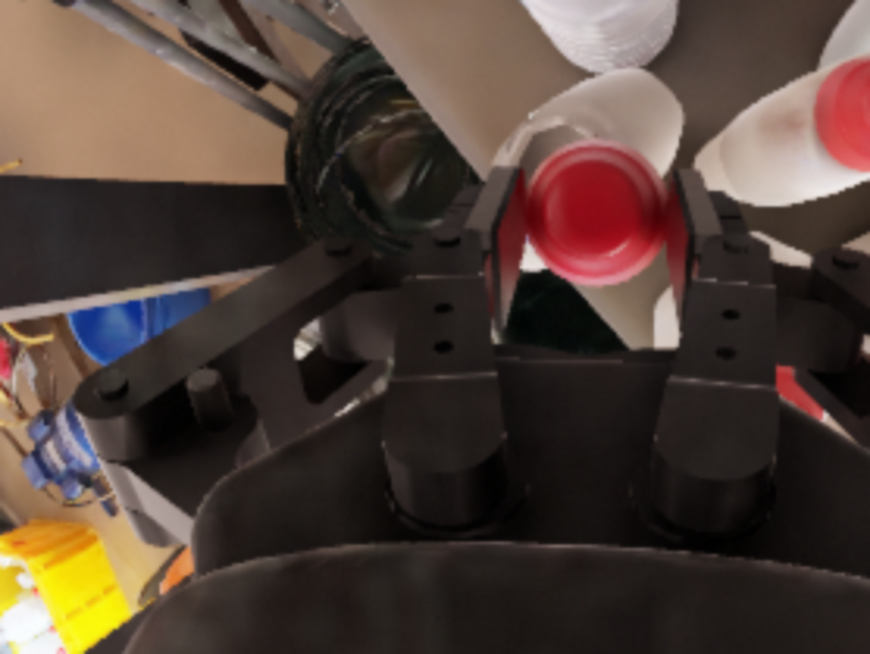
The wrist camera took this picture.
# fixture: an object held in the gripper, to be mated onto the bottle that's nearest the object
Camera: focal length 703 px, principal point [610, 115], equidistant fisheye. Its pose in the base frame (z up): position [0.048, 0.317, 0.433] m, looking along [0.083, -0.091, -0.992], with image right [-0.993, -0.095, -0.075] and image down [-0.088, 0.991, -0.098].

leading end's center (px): [596, 212]
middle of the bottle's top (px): [554, 165]
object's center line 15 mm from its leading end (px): [594, 211]
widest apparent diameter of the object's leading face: 147 px
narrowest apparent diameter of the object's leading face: 145 px
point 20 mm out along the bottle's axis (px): [541, 163]
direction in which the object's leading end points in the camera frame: [0.01, 0.15, 0.99]
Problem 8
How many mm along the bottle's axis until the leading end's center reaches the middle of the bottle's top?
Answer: Can't tell exactly when looking along the axis: probably 10 to 31 mm. A side view would settle it.
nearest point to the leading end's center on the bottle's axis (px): [536, 162]
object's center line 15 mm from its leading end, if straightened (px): [589, 215]
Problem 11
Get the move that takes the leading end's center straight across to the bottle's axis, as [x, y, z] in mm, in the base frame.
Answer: [15.6, -10.6, 0.0]
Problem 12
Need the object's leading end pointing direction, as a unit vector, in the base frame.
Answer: [0.06, 0.06, -1.00]
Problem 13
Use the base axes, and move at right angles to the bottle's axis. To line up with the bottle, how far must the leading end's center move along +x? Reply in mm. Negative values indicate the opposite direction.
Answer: 15.6
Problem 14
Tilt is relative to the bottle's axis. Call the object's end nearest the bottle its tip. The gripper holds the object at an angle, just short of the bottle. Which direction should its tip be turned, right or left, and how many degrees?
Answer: Right, 4 degrees
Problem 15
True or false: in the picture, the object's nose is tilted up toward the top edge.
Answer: False
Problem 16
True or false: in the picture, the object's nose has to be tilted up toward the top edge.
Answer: True
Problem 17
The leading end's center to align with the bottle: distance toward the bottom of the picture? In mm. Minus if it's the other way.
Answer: -12.0
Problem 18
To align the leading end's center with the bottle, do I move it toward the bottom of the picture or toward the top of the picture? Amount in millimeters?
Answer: 12.0 mm up
